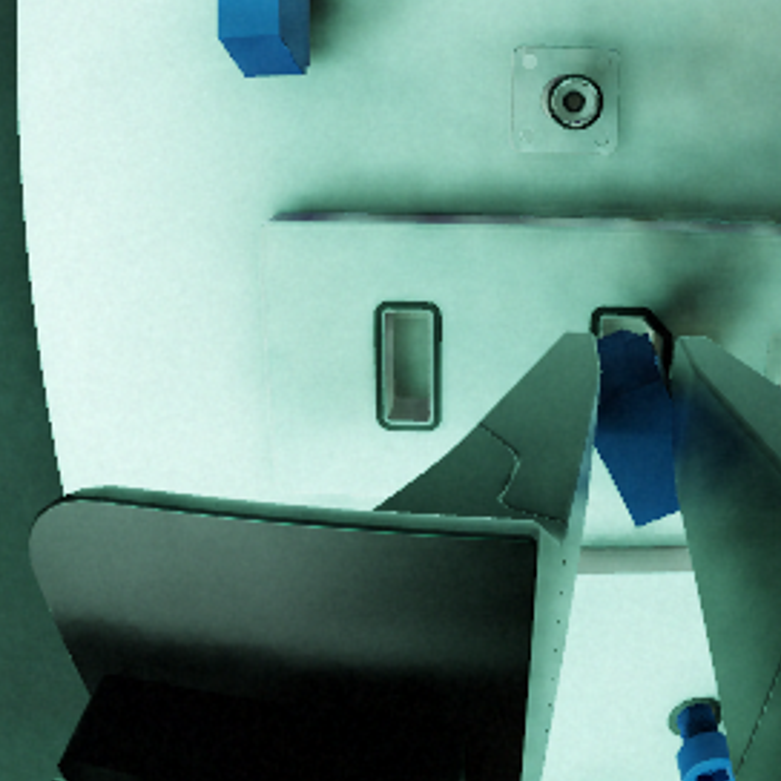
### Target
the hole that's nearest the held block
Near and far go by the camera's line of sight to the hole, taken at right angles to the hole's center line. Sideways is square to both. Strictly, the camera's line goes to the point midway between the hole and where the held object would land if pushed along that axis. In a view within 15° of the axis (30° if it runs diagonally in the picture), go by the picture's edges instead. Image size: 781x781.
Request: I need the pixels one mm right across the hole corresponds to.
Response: 5.9
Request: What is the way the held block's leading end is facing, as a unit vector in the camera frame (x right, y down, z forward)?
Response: [0.06, -0.37, 0.93]
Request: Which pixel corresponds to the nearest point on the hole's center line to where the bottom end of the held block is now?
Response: (631, 377)
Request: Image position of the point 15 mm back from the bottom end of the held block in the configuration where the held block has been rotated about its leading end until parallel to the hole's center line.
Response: (648, 409)
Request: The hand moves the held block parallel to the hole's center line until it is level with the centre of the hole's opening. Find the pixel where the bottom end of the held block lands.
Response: (628, 368)
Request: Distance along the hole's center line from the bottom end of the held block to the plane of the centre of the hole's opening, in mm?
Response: 3 mm
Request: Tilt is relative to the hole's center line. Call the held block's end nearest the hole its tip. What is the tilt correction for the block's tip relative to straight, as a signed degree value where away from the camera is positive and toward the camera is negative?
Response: +3°
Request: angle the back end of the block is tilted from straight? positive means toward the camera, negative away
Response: -3°
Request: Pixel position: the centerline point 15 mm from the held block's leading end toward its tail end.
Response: (640, 418)
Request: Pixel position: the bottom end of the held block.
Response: (631, 374)
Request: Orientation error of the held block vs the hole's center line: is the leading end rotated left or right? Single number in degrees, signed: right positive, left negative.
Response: +6
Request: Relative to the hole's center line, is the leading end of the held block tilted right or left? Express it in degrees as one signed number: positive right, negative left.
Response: +6
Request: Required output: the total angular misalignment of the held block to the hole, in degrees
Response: 7
